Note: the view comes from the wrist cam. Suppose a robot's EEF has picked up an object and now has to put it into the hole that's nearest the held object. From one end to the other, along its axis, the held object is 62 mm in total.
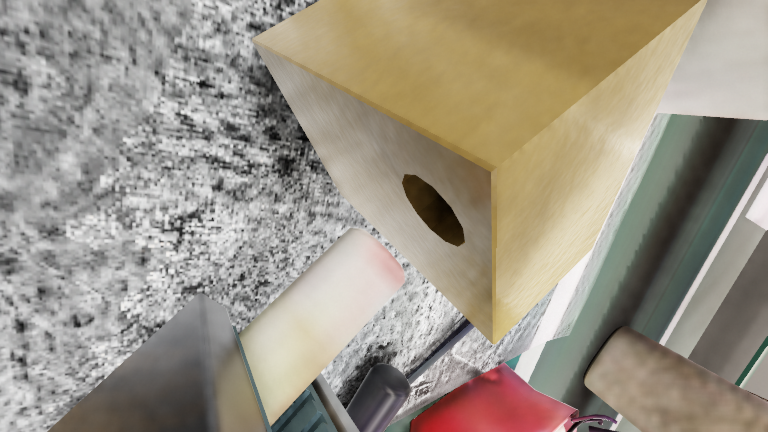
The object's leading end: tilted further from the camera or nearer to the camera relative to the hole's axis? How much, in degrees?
further, 1°
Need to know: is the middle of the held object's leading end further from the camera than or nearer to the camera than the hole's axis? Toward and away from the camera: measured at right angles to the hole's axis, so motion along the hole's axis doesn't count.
further
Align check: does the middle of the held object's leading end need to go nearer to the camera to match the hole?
yes
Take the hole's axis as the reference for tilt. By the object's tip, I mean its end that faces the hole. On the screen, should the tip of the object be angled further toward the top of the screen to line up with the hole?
No
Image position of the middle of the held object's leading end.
[381, 250]
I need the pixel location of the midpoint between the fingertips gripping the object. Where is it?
[212, 415]
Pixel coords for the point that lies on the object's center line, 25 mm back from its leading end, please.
[263, 370]
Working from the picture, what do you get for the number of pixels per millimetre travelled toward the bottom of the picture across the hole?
6.1
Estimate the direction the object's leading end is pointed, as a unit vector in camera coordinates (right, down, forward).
[0.70, -0.68, 0.23]
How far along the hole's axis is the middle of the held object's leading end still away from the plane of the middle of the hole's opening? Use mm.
10.4 mm
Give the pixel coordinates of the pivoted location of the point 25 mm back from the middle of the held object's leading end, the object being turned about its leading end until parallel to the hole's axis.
[252, 355]
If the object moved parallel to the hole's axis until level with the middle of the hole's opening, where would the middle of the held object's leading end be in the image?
[428, 213]
